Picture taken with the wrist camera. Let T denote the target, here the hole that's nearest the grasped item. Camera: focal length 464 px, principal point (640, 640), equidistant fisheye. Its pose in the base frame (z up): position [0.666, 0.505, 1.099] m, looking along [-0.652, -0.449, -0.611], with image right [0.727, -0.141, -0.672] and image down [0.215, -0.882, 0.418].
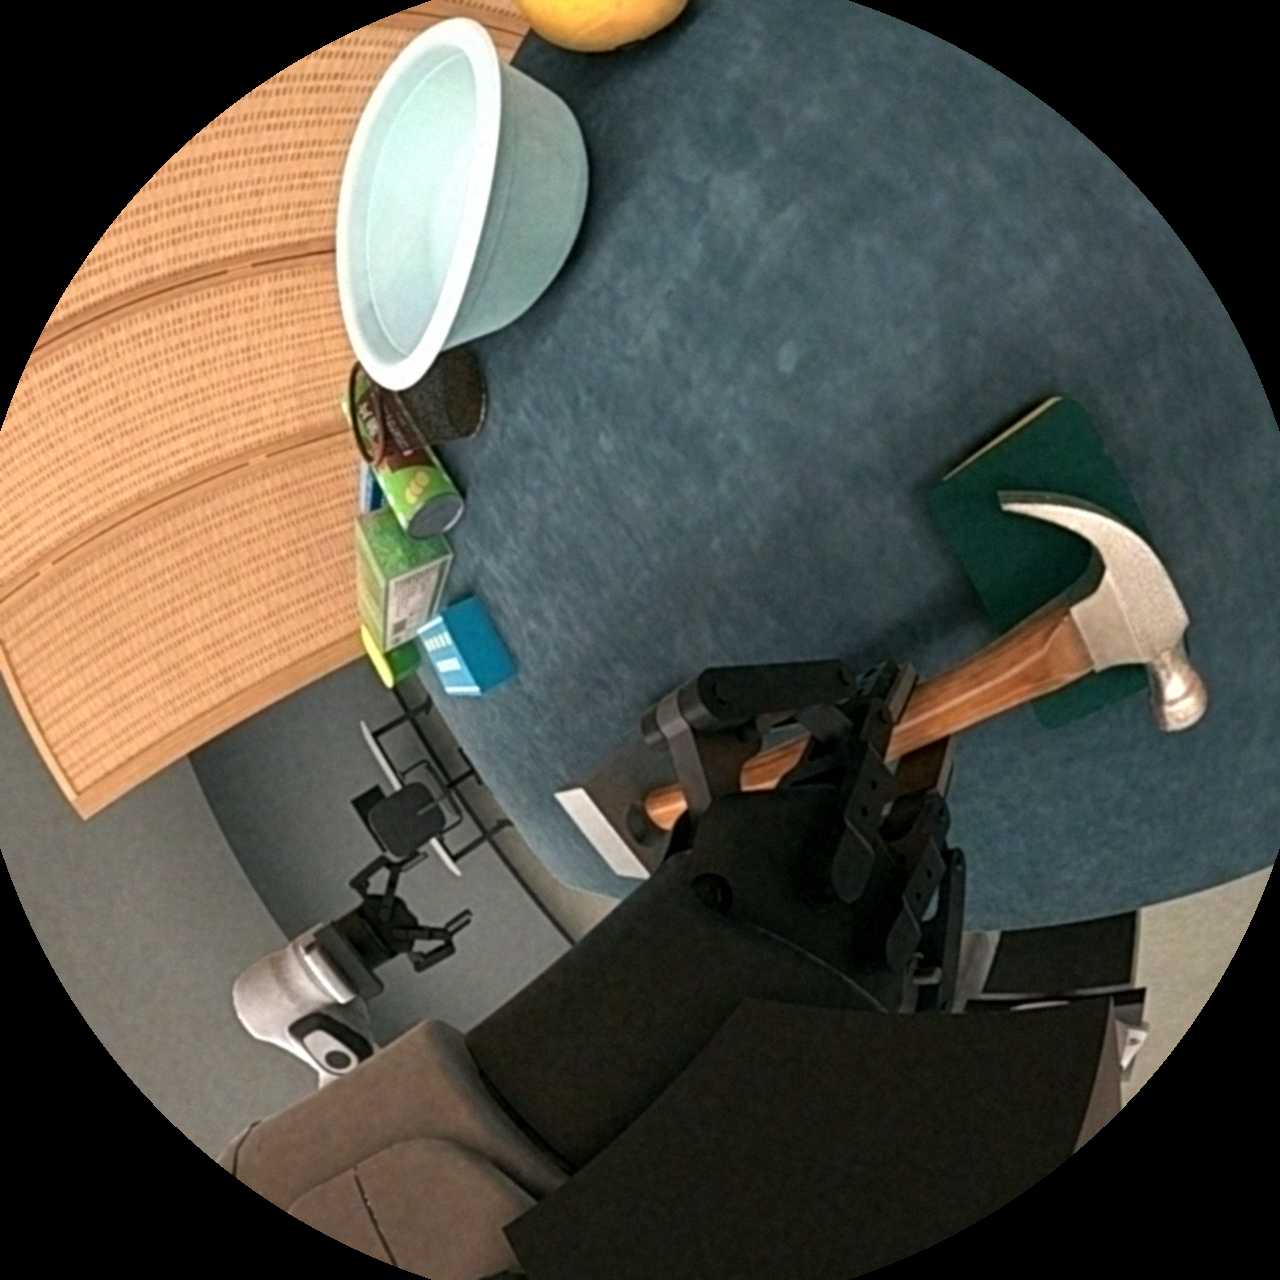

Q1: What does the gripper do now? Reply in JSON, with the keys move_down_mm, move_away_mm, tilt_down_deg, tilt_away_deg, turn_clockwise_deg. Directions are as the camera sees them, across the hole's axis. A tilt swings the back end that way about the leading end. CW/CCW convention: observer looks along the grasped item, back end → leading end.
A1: {"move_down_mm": 8.7, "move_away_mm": -10.8, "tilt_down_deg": 5, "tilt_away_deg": 1, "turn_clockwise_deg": 0}
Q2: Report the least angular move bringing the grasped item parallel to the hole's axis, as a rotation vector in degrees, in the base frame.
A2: [1, -2, -5]
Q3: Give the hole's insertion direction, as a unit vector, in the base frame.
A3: [-0.80, -0.61, 0.00]
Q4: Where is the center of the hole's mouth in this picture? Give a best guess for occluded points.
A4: (645, 824)
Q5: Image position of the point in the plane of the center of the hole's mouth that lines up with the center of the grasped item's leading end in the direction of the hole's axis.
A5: (657, 810)
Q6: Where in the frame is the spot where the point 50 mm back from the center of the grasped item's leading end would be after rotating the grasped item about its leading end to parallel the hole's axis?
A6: (706, 804)
